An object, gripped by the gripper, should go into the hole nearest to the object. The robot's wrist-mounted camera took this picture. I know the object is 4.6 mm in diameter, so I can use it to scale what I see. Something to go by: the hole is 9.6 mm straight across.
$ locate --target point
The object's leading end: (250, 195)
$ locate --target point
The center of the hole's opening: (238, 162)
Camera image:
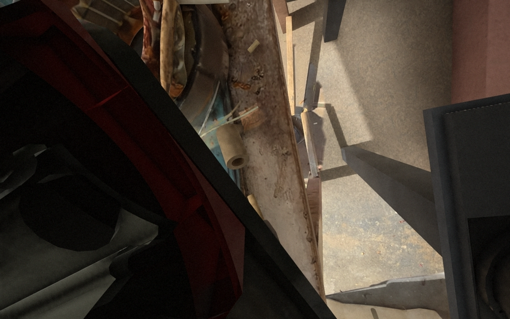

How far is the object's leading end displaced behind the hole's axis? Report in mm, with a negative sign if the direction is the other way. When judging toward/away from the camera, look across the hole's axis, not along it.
0
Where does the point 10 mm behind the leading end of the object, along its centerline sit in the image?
(256, 210)
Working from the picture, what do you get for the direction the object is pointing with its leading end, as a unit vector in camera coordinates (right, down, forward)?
[-0.37, -0.82, 0.43]
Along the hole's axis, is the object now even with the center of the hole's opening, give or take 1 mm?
No
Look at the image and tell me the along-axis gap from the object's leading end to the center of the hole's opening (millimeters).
27 mm
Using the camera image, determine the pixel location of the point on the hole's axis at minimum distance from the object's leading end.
(250, 195)
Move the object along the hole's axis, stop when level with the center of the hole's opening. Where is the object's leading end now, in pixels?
(238, 162)
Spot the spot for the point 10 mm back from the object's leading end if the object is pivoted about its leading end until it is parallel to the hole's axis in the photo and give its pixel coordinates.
(256, 209)
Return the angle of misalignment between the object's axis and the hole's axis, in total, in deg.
8 deg
